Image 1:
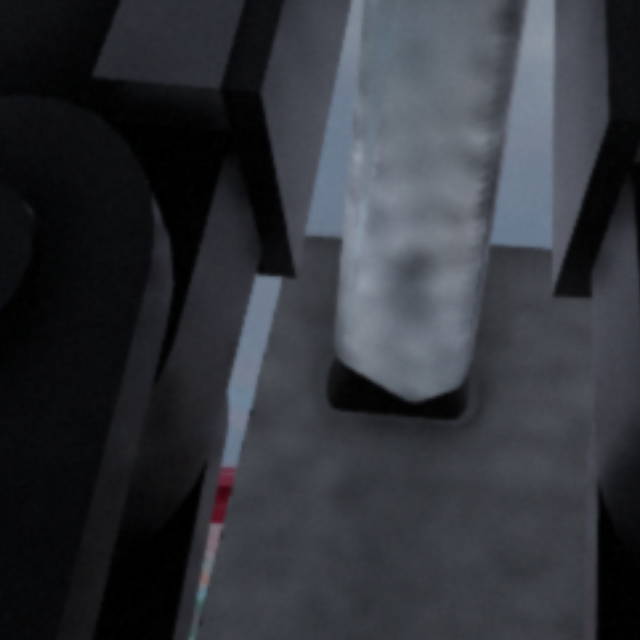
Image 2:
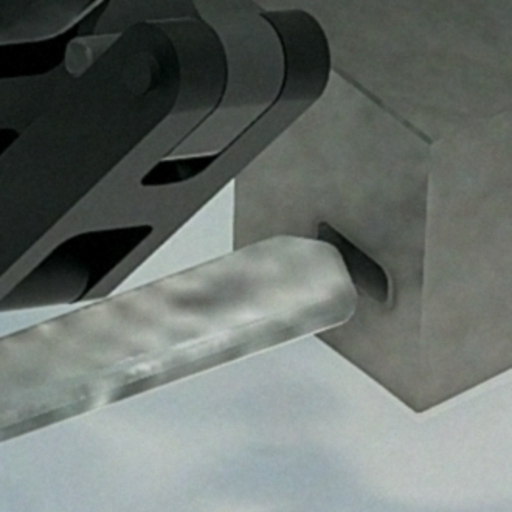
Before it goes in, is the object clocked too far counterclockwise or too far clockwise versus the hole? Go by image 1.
clockwise
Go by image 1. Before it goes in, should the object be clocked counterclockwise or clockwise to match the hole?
counterclockwise
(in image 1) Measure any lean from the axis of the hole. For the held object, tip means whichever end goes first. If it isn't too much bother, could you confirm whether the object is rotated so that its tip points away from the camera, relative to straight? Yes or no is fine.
Yes
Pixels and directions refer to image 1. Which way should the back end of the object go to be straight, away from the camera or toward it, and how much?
Away from the camera, 4 degrees.
